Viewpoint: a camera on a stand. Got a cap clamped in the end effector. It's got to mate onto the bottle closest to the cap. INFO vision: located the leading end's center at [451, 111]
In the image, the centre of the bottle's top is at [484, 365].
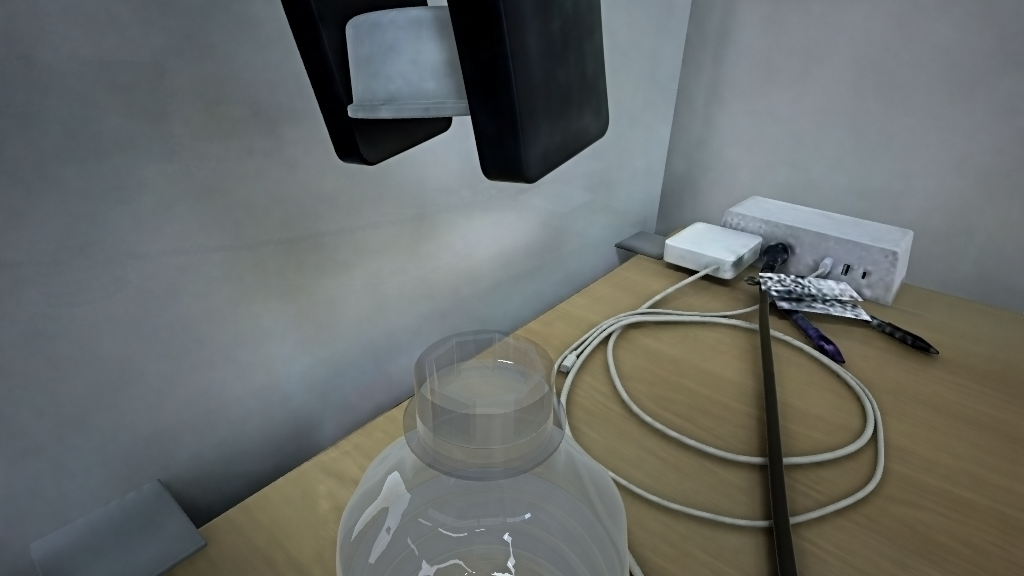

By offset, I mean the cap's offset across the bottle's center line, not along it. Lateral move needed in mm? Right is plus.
4.7 mm
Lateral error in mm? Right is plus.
-4.7 mm
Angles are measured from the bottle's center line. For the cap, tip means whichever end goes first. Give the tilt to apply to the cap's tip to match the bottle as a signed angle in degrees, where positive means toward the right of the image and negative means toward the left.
-2.8°
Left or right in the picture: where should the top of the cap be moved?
Right
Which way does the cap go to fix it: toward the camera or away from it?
Toward the camera, 3.5 mm.
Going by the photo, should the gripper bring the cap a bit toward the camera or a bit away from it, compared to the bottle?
A bit toward the camera, 3.5 mm.
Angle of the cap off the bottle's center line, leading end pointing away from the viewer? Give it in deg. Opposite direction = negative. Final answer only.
-6.5
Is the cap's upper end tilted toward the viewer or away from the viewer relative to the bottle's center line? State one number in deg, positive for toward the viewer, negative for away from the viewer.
-6.5
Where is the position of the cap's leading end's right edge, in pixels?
[549, 107]
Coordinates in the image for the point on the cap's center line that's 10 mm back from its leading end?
[445, 36]
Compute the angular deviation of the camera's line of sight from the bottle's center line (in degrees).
54.0
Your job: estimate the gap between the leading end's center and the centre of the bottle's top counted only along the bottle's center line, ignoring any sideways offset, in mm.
42.9
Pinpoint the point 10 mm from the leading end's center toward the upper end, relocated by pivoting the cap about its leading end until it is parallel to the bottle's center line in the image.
[448, 35]
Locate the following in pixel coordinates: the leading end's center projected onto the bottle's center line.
[484, 116]
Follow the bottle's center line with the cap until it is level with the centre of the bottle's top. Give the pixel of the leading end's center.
[458, 354]
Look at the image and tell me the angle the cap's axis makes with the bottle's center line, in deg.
7.1
